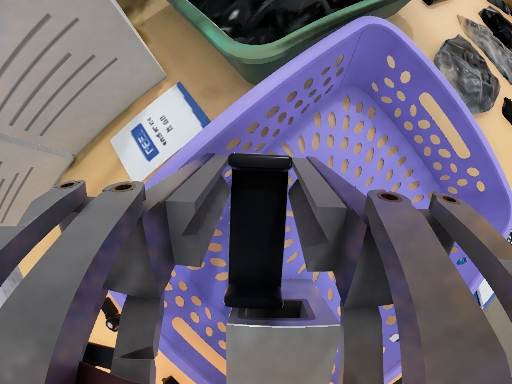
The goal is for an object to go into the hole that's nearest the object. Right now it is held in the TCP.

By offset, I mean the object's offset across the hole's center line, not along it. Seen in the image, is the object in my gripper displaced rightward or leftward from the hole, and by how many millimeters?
Leftward, 12 mm
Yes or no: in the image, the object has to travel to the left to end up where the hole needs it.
No
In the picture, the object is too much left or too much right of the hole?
Too much left
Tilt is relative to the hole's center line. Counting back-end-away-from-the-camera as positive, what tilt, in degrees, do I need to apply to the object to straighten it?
5 degrees
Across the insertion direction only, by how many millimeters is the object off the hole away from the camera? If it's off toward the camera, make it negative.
+6 mm
